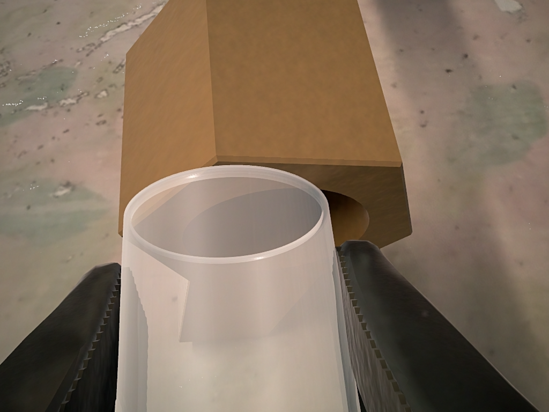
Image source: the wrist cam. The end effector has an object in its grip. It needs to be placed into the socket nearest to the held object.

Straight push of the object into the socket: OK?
Not yet. Move the object 6.7 mm right and 19.1 mm farther from the camera. Then slide it straight in.
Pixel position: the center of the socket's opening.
(276, 235)
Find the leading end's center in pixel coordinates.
(228, 220)
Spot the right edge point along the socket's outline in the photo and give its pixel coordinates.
(368, 226)
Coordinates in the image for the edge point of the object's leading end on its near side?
(217, 164)
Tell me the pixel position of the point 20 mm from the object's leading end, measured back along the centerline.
(237, 384)
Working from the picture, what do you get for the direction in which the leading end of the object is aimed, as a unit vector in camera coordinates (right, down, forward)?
[-0.09, -0.87, 0.48]
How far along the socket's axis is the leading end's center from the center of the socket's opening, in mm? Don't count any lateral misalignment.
5.9 mm
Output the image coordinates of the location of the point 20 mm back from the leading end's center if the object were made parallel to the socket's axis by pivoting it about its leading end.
(240, 384)
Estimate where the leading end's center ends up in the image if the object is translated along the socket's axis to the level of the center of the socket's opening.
(225, 180)
